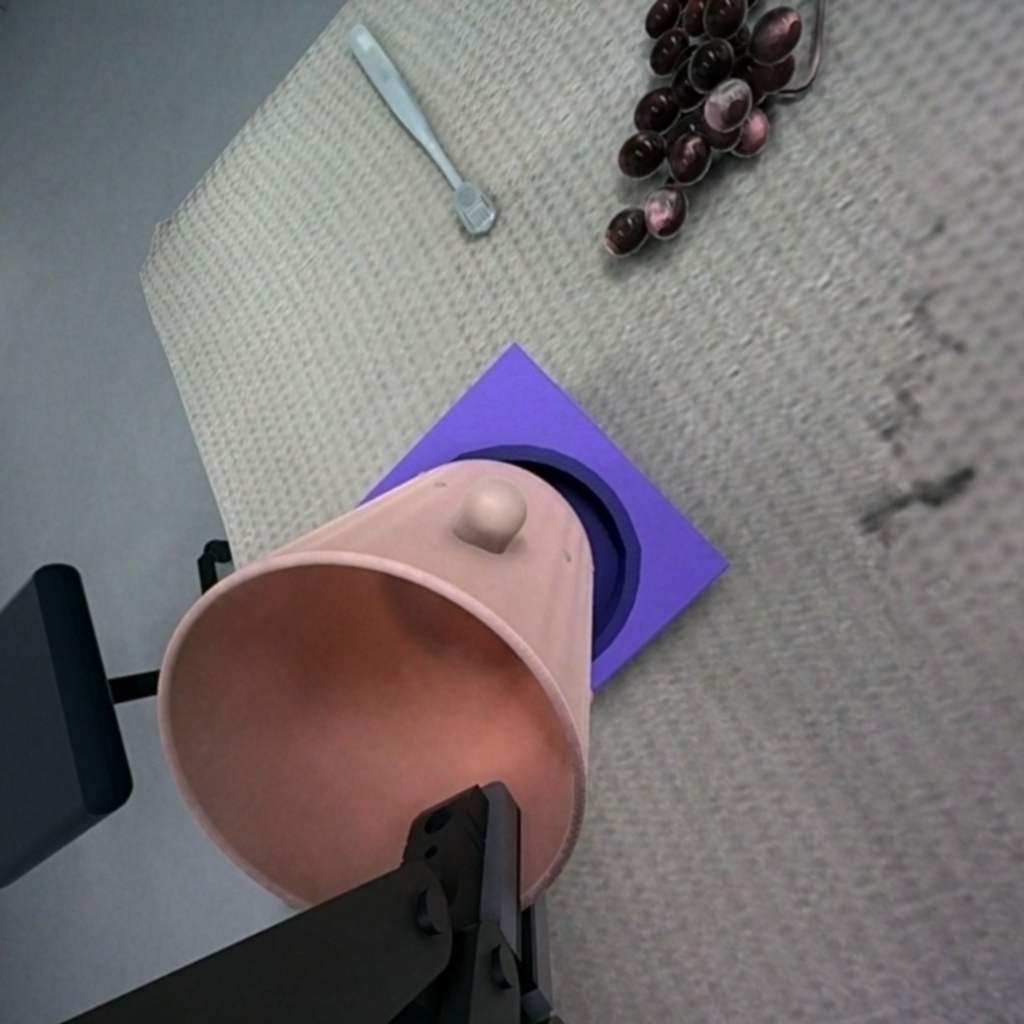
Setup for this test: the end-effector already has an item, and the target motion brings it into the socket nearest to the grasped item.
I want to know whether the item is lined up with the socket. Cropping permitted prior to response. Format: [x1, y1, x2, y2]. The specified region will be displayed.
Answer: [210, 290, 760, 840]
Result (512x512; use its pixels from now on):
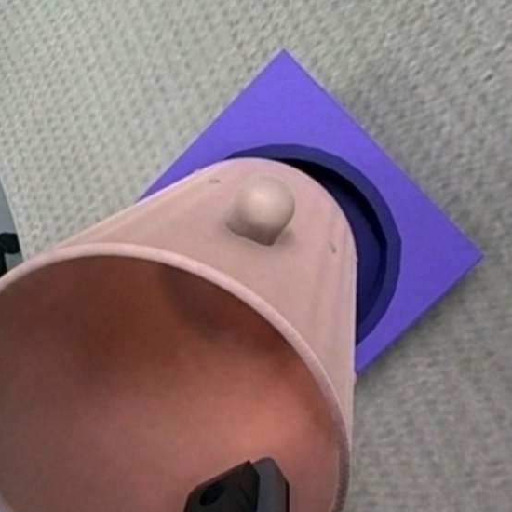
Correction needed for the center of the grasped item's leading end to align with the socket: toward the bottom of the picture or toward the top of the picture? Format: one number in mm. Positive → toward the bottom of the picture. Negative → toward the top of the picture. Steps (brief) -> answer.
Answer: Leading end at (254, 256), socket at (284, 260)
Gap along the axis ≈ 8.3 mm
Pushed straight in, it lands at (255, 251)
Its miss has a component of 9.4 px toward the top of the picture
Scale that way ≈ 2.51 px/mm
Offset = 9.4 / 2.51 = 3.7 mm
Answer: +3.7
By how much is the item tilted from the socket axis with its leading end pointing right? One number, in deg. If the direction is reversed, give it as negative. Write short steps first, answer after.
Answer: Leading end at (254, 256)
50 mm back along its center line: (213, 322)
If it were straight, that would be at (247, 302)
The difference has a component of 34.3 px left
At about 3.66 px/mm, that's 34.3 / 3.66 = 9.4 mm
Its back end leans asin(9.4 / 50) = 11° that way, so its leading end points right
Answer: +11
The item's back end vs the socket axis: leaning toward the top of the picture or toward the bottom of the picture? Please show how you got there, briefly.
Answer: Leading end at (254, 256)
50 mm back along its center line: (213, 322)
If it were straight, that would be at (247, 302)
The difference has a component of 20.8 px toward the bottom of the picture
At about 3.49 px/mm, that's 20.8 / 3.49 = 6.0 mm
Its back end leans asin(6.0 / 50) = 7° that way, so its leading end points toward the top of the picture
Answer: Down
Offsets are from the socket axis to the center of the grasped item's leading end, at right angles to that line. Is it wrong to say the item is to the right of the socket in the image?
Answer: Yes
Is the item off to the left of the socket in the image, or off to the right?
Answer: It's off to the left.
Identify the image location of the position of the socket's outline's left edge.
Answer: (180, 260)
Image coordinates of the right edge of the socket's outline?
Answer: (388, 260)
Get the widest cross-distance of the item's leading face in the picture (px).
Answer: 200
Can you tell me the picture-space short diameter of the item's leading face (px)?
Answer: 182
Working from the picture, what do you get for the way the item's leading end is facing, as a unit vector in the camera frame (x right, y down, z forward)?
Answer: [0.18, -0.27, 0.95]
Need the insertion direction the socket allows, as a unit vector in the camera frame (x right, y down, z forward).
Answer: [-0.01, -0.15, 0.99]
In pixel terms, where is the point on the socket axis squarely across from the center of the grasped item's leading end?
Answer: (285, 266)
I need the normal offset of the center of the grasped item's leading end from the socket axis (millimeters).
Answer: 11.8
